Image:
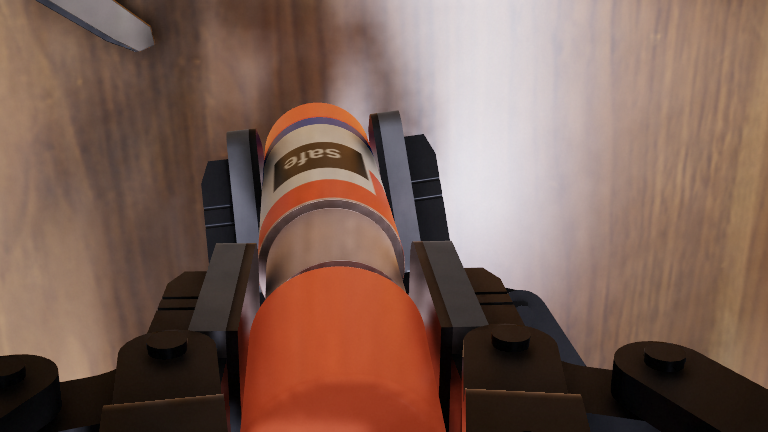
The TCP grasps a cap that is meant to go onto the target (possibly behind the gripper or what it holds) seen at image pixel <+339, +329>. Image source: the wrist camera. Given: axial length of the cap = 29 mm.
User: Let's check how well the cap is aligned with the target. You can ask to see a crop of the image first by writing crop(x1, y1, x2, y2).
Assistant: crop(180, 102, 510, 432)
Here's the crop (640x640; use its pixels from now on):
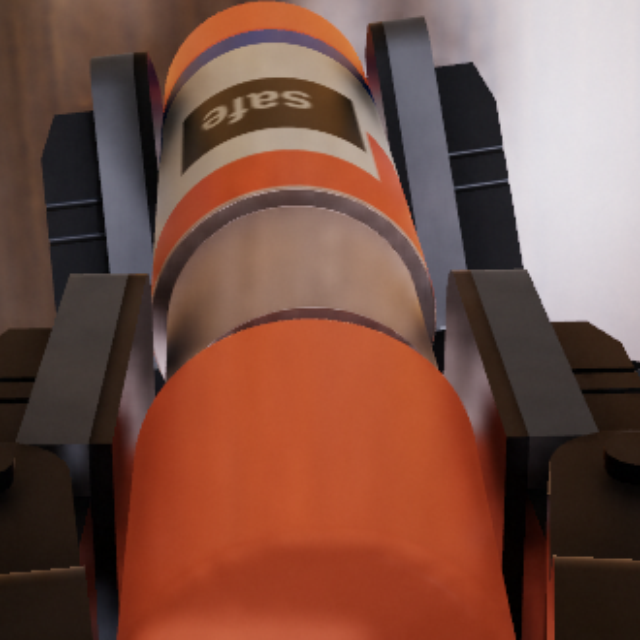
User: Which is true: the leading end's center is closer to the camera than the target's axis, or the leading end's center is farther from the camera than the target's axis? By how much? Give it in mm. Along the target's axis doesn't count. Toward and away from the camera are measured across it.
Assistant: 1 mm closer
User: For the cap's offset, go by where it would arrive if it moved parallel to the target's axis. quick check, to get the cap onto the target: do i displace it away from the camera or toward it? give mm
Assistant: away from the camera, 1 mm
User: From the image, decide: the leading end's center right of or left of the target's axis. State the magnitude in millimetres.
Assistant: 0 mm
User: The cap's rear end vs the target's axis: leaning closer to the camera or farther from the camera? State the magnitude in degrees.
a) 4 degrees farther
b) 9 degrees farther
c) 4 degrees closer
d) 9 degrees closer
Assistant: a
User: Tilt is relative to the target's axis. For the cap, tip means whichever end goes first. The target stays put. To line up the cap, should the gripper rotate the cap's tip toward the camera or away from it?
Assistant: Rotate the tip 4° away from the camera.
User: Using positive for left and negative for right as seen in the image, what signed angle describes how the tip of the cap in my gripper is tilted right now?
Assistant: -2°
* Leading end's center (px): (306, 470)
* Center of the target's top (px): (308, 440)
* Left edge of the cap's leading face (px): (135, 488)
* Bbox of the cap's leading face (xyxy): [133, 318, 476, 610]
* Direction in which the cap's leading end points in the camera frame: [-0.07, -0.42, 0.91]
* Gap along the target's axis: 6 mm
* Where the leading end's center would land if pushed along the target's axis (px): (302, 432)
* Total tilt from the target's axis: 4 degrees
